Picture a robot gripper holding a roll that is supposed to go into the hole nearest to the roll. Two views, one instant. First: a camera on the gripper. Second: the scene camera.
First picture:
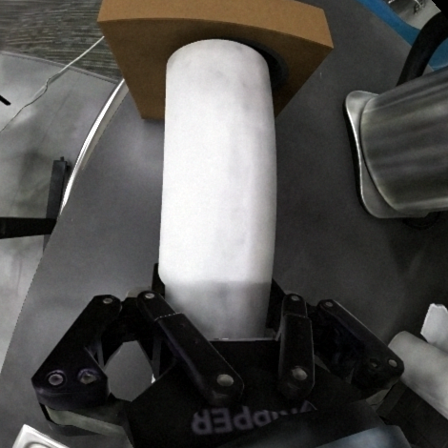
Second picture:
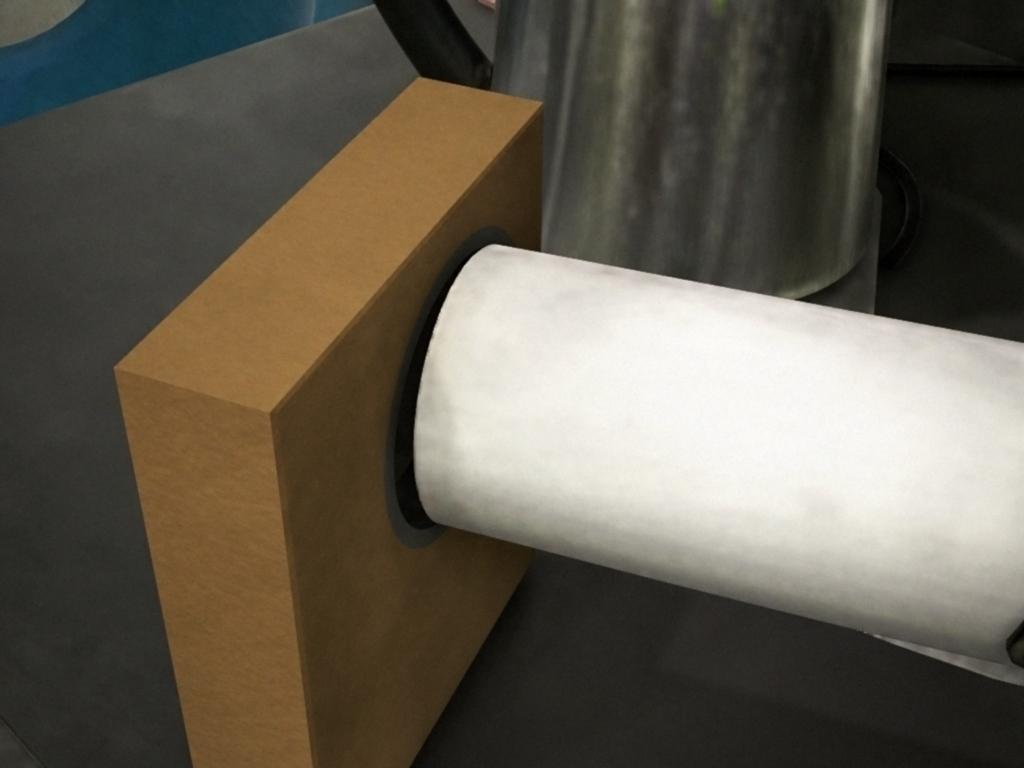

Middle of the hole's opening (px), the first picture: (231, 72)
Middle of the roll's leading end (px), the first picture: (217, 70)
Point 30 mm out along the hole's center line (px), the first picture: (231, 109)
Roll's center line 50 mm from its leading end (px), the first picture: (219, 139)
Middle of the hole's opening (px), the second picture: (459, 389)
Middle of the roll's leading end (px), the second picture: (467, 384)
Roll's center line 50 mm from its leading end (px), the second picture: (679, 429)
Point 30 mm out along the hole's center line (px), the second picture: (575, 420)
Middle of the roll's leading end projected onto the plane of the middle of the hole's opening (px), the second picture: (438, 376)
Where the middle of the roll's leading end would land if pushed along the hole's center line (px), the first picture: (217, 61)
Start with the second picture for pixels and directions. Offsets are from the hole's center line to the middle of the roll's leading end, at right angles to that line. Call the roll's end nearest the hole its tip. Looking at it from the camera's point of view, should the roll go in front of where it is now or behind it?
behind
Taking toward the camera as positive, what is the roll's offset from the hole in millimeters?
16 mm
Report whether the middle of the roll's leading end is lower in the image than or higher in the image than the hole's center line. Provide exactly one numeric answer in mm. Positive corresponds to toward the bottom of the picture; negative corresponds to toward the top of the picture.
-2
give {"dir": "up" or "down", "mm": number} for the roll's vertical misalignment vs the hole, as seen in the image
{"dir": "up", "mm": 2}
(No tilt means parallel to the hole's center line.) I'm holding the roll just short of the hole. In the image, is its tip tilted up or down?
Down
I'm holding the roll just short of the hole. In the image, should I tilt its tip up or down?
Up
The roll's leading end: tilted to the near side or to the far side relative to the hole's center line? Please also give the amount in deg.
Near side, 1°
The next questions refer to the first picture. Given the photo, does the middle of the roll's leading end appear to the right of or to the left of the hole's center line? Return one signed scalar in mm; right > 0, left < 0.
-9
